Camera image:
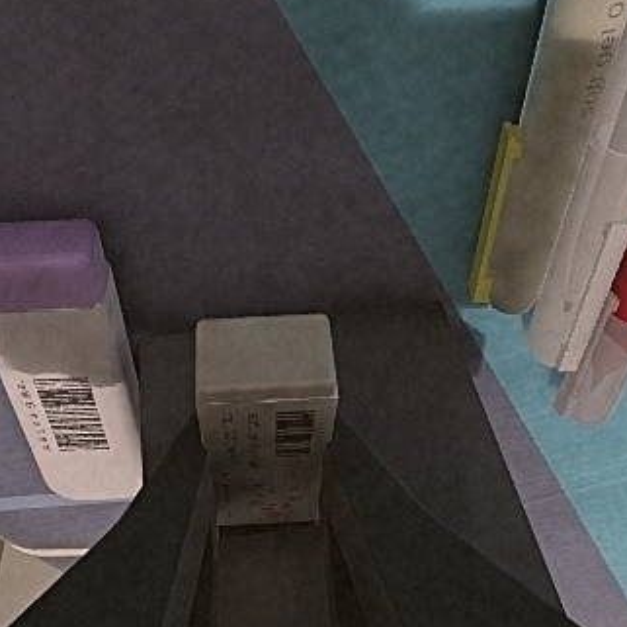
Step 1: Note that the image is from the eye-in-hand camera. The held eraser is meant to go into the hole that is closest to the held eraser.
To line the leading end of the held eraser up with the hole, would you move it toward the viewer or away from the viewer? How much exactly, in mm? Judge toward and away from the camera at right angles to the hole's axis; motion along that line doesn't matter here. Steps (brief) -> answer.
Leading end at [264, 495], hole at [269, 492]
Gap along the axis ≈ 3.5 mm
Pushed straight in, it lands at [265, 504]
Its miss has a component of 12.0 px toward the viewer
Scale that way ≈ 5.72 px/mm
Offset = 12.0 / 5.72 = 2.1 mm
Answer: Away, 2.1 mm
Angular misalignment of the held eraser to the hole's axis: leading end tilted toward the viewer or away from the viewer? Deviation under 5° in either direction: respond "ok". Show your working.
Leading end at [264, 495]
50 mm back along its center line: [264, 353]
If it were straight, that would be at [257, 306]
The difference has a component of 45.3 px toward the viewer
At about 6.91 px/mm, that's 45.3 / 6.91 = 6.6 mm
Its back end leans asin(6.6 / 50) = 8° that way, so its leading end points away from the viewer
Answer: Away
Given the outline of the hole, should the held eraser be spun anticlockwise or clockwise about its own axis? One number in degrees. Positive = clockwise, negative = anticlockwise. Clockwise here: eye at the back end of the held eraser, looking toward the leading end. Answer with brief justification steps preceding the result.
Across its leading end, its midline runs from [217, 497] to [312, 492]
Matched to the hole, that would run from [218, 502] to [311, 488]
So it's rolled about 5° clockwise
Answer: -5
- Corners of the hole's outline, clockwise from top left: [208, 464], [317, 449], [333, 522], [216, 539]
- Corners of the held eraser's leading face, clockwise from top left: [217, 469], [309, 464], [314, 522], [218, 527]
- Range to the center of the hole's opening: 14.1 cm
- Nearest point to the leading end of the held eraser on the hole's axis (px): [268, 483]
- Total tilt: 8°
